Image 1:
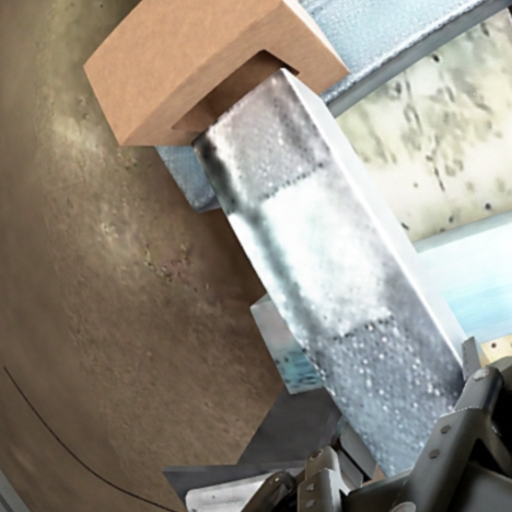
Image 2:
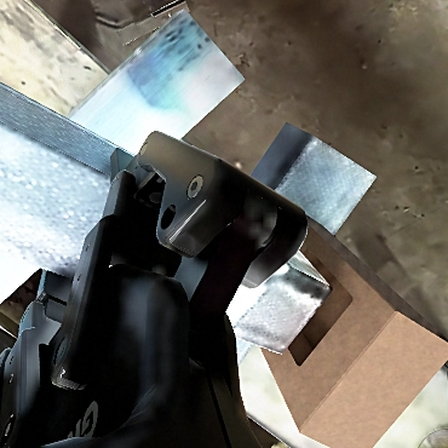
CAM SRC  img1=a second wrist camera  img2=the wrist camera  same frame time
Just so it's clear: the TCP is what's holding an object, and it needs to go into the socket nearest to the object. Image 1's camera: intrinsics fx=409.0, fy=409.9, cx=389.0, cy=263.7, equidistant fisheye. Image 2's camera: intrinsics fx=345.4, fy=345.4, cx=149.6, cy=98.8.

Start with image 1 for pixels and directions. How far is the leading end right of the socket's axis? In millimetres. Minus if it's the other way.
+3.0
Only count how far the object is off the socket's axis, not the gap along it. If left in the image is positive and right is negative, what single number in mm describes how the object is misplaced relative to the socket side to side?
-3.0 mm
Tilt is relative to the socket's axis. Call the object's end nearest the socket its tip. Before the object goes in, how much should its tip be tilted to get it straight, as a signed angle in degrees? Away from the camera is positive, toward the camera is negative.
-10°
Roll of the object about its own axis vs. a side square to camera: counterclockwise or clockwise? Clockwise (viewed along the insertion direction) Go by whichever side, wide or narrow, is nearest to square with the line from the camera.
Counterclockwise
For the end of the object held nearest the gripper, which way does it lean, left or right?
left
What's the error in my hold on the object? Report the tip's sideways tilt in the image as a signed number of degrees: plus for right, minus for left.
3°
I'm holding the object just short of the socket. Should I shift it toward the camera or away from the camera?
I should shift it toward the camera.
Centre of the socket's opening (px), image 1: [238, 97]
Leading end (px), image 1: [260, 119]
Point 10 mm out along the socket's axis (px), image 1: [249, 113]
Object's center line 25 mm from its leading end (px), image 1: [283, 161]
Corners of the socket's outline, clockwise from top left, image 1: [169, 129], [262, 48], [300, 72], [222, 134]
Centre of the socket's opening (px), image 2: [303, 301]
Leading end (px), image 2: [282, 289]
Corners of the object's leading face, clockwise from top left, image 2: [284, 234], [334, 288], [280, 356], [241, 290]
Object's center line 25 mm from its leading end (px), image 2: [256, 278]
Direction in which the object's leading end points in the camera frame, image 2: [0.80, 0.50, 0.35]
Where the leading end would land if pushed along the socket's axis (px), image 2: [298, 299]
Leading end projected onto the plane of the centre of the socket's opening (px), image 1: [245, 95]
